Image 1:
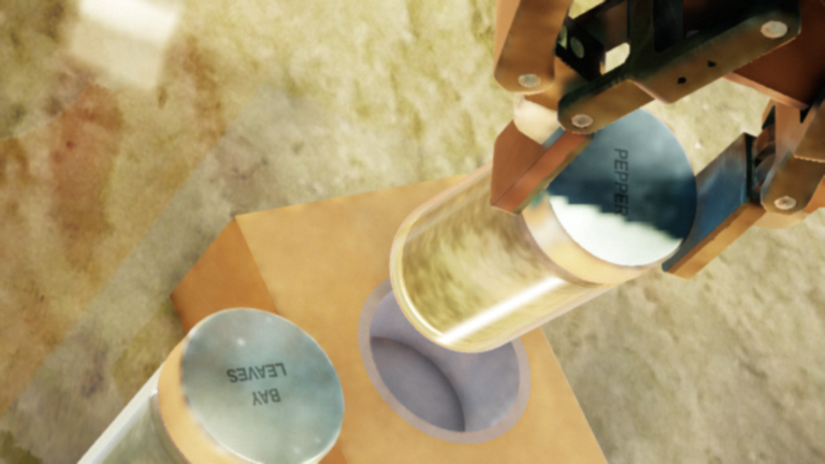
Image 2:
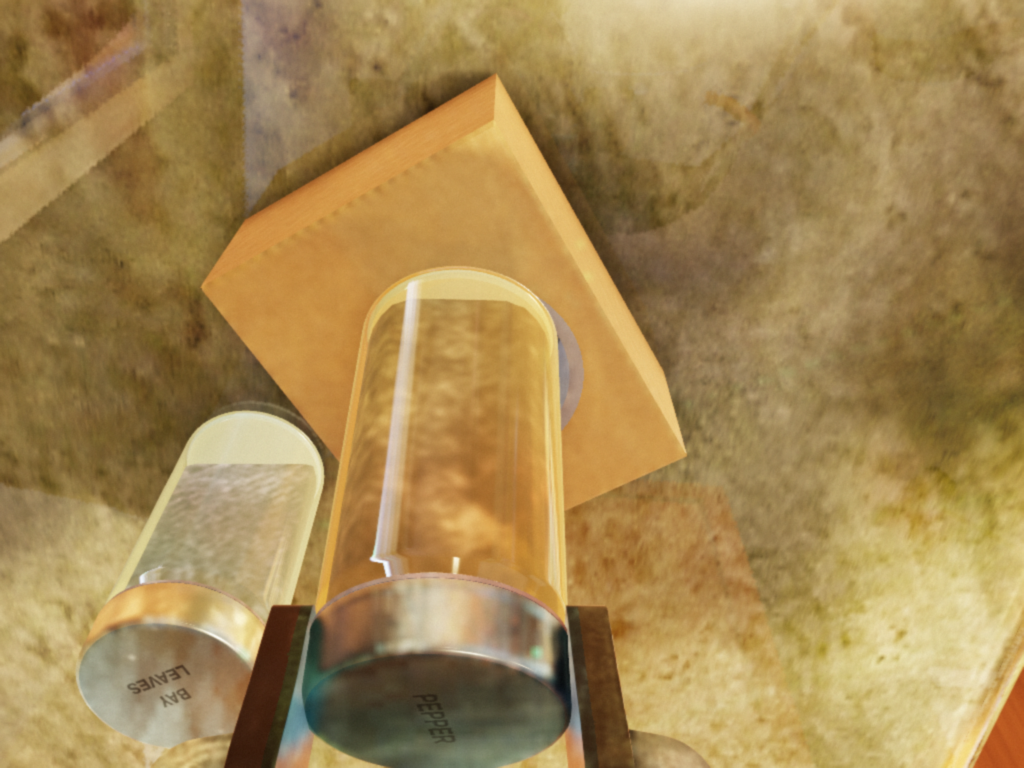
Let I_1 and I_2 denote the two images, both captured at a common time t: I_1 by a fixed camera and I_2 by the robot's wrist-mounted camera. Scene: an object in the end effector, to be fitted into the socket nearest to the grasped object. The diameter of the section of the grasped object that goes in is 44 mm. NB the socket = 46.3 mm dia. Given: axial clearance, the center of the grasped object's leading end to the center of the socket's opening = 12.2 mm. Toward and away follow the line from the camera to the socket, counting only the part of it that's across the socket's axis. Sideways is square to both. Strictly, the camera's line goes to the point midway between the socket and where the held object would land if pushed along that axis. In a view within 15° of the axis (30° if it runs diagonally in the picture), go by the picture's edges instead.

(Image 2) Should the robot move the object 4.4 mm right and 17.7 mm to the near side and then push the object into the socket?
Not yet. That move goes the wrong way. Tilt the object's tail end 15.4° to the near side, pivoting on its leading end. Move the object 4.4 mm right and 17.7 mm to the far side. Then push it straight in.
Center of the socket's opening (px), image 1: [445, 355]
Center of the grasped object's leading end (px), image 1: [458, 276]
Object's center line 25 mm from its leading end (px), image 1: [499, 253]
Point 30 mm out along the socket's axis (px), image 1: [497, 303]
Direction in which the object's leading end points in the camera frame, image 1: [-0.42, 0.27, 0.87]
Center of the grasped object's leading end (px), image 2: [460, 335]
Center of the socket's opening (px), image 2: [476, 377]
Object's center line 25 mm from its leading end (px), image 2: [455, 416]
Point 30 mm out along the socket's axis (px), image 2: [472, 444]
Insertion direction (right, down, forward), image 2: [0.00, -0.50, 0.87]
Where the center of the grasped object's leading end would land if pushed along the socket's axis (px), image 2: [463, 312]
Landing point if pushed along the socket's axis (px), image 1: [438, 298]
